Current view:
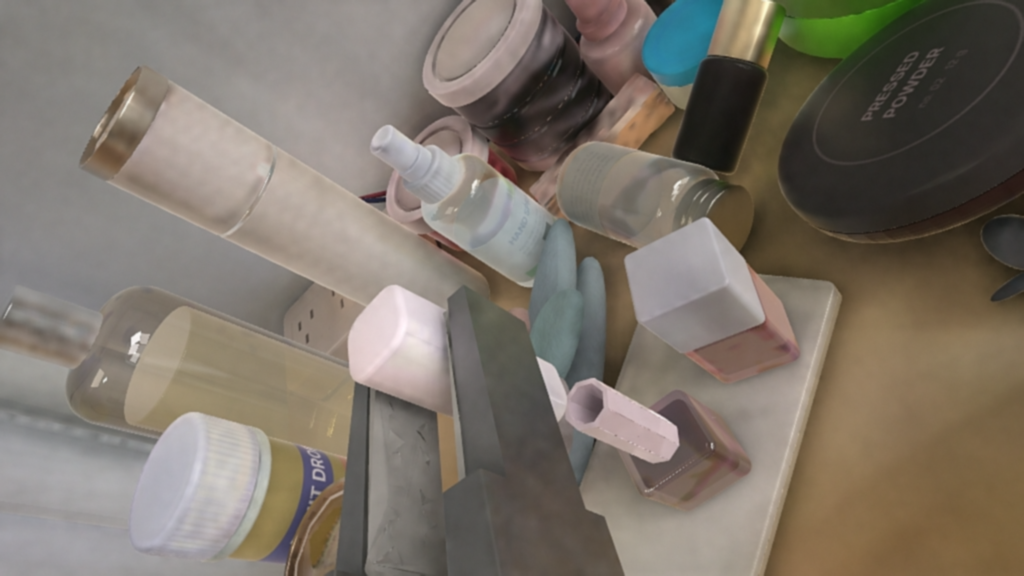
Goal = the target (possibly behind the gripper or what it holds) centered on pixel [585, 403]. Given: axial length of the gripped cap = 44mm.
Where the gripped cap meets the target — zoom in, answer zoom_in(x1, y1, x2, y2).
zoom_in(310, 126, 760, 576)
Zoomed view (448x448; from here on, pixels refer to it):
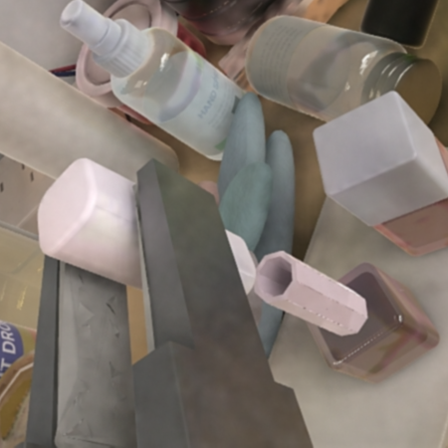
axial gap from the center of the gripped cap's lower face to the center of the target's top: 28 mm
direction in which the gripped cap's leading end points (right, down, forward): [0.69, 0.41, 0.59]
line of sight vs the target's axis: 38°
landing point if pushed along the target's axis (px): x=292, y=306
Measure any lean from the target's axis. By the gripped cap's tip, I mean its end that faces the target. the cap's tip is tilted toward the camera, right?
yes
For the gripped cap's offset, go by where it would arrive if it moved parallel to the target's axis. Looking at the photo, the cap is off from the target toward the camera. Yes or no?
Yes
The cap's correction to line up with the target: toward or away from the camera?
Away
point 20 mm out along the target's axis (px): x=228, y=253
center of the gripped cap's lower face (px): x=225, y=276
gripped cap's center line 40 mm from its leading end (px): x=78, y=210
